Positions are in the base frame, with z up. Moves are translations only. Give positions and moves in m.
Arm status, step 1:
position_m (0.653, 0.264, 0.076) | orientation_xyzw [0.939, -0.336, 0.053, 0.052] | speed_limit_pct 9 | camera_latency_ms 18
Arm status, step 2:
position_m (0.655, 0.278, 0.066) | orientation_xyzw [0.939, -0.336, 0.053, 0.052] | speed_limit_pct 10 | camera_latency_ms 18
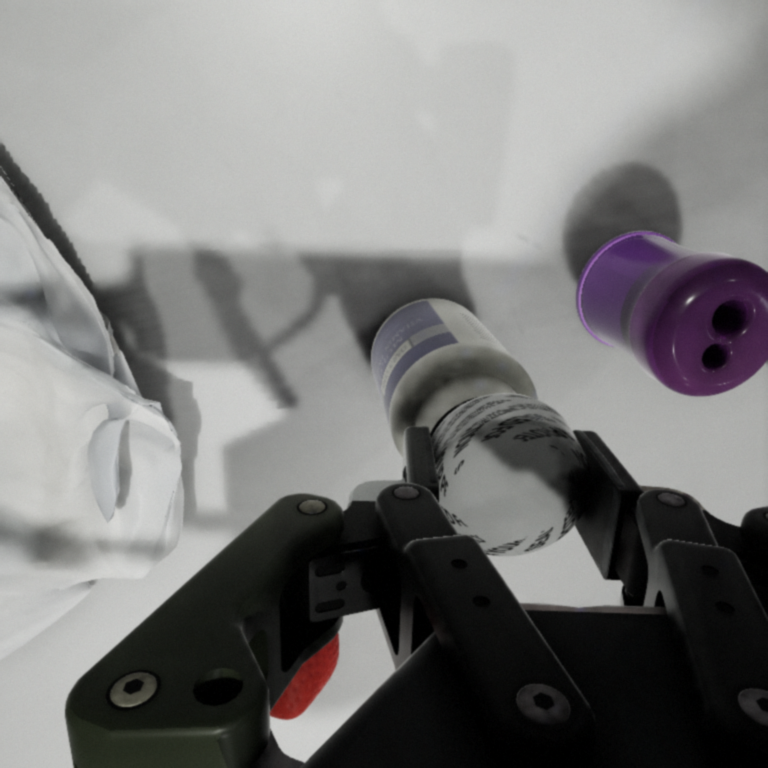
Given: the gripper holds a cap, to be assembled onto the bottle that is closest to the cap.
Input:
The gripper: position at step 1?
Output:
(0.653, 0.264, 0.076)
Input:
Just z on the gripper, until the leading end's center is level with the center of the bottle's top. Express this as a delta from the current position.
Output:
(0.000, 0.000, -0.006)
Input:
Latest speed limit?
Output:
10%
